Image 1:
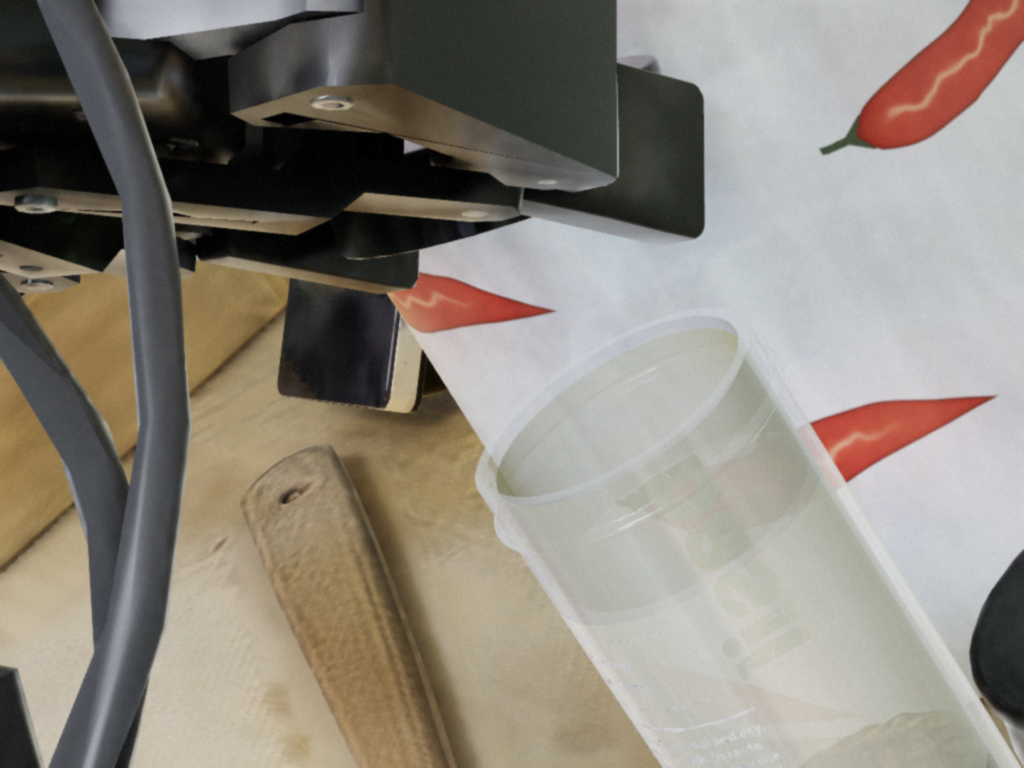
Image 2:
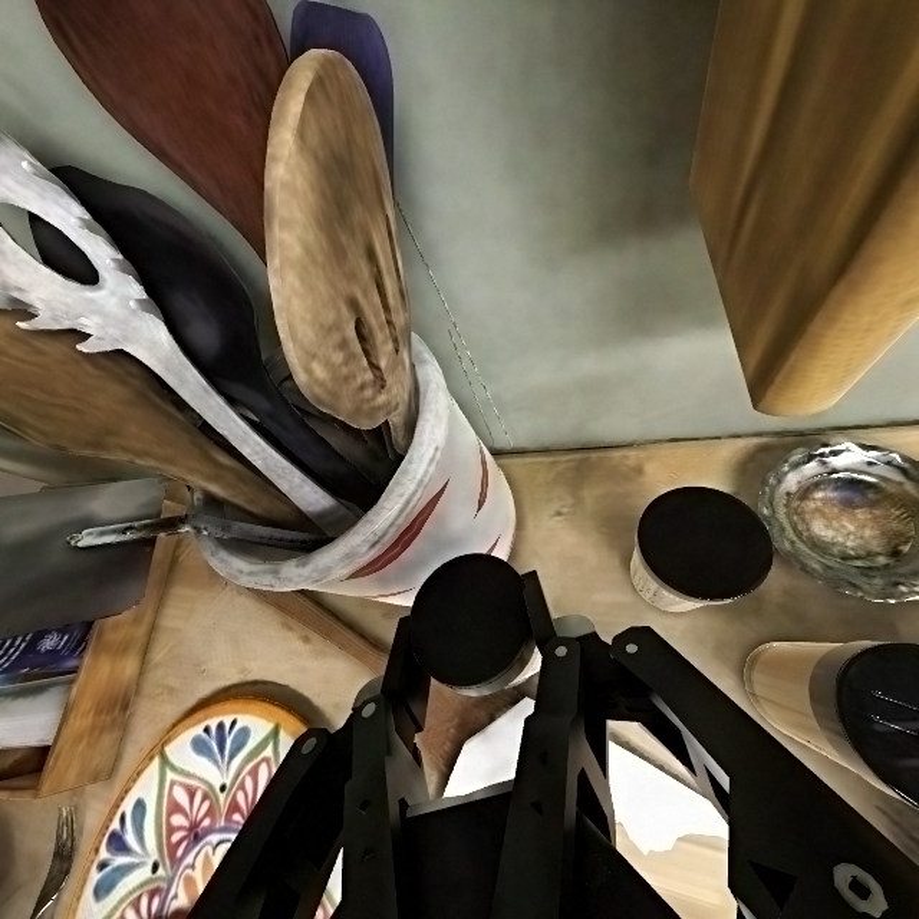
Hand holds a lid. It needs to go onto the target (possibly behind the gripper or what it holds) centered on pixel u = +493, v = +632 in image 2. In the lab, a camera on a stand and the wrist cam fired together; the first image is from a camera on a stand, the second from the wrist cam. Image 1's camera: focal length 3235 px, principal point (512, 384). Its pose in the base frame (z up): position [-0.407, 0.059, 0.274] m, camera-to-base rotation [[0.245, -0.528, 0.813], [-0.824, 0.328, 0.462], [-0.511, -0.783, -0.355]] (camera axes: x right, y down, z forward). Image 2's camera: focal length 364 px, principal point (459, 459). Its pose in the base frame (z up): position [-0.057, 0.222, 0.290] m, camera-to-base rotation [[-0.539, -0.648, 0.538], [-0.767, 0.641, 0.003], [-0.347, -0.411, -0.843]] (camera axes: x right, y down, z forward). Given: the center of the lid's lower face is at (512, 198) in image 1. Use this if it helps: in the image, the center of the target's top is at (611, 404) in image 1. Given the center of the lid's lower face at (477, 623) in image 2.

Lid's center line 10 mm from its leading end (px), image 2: (469, 614)
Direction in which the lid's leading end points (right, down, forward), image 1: [0.31, 0.93, 0.18]
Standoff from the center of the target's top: 35 mm
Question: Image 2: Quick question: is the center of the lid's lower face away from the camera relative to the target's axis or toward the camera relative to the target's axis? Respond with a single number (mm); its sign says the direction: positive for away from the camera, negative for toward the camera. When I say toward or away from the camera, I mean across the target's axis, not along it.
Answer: -3
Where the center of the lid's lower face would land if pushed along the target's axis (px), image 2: (499, 625)
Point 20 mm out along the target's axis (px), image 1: (541, 295)
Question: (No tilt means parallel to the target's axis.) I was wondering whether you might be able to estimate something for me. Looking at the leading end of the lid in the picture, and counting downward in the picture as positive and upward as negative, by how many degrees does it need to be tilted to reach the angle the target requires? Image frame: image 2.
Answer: -17°
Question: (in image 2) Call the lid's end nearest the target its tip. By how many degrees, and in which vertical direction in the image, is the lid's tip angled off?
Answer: 17° down
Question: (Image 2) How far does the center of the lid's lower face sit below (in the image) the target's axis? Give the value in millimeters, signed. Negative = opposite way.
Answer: -3
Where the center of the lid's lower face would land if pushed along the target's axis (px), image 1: (636, 393)
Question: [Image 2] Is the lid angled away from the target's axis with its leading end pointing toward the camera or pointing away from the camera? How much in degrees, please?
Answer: Toward, 4°
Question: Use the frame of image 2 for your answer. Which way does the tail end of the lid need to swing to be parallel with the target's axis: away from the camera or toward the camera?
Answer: Toward
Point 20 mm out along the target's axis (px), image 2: (481, 631)
